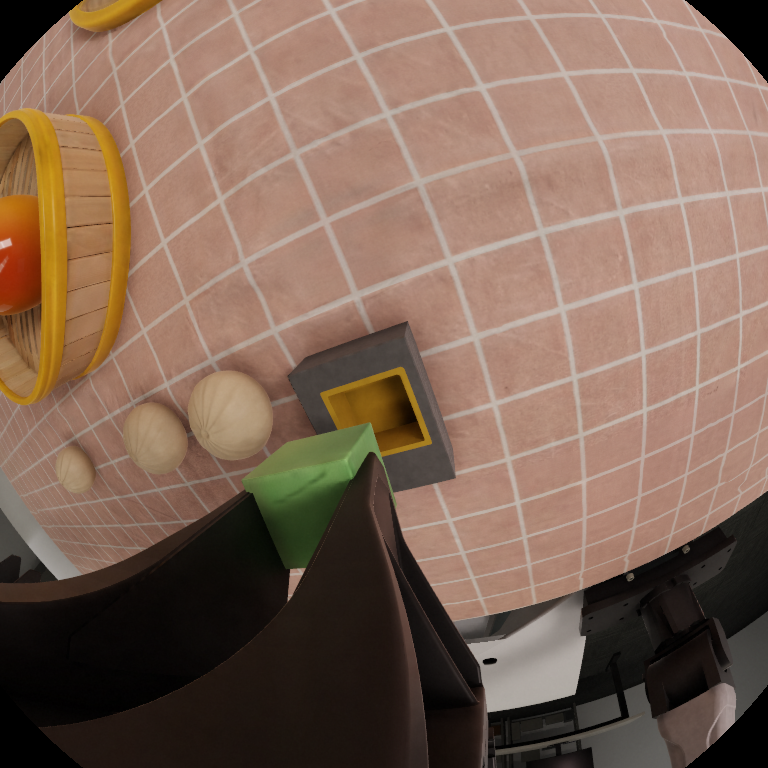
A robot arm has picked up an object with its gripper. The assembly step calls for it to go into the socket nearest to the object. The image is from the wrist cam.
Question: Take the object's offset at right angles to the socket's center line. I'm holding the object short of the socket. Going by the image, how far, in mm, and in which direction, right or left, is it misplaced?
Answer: 7.2 mm, left

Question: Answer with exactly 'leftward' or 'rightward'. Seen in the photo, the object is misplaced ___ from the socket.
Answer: leftward

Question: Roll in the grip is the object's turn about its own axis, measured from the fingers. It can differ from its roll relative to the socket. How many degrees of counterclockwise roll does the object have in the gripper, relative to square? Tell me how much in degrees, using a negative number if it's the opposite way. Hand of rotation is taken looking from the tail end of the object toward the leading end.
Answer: 2

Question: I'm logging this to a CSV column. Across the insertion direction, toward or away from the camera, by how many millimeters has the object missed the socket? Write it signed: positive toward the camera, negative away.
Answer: -4.9

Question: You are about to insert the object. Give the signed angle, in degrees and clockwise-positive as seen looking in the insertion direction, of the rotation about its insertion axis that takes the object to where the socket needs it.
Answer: -3°

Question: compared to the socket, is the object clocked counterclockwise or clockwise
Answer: clockwise

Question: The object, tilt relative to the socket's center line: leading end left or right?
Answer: Right

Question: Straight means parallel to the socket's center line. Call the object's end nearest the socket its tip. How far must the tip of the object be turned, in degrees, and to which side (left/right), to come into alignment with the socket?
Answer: 4 degrees, left

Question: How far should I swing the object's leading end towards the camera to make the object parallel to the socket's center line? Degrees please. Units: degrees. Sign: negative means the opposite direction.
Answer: 12

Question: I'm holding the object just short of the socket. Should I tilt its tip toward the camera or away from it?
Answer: Toward the camera.
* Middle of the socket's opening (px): (376, 419)
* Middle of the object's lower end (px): (341, 474)
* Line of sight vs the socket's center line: 31 degrees
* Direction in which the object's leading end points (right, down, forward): [0.12, -0.20, 0.97]
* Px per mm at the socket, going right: 2.2
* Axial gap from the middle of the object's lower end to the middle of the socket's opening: 38.1 mm
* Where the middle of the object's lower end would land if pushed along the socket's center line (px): (359, 423)
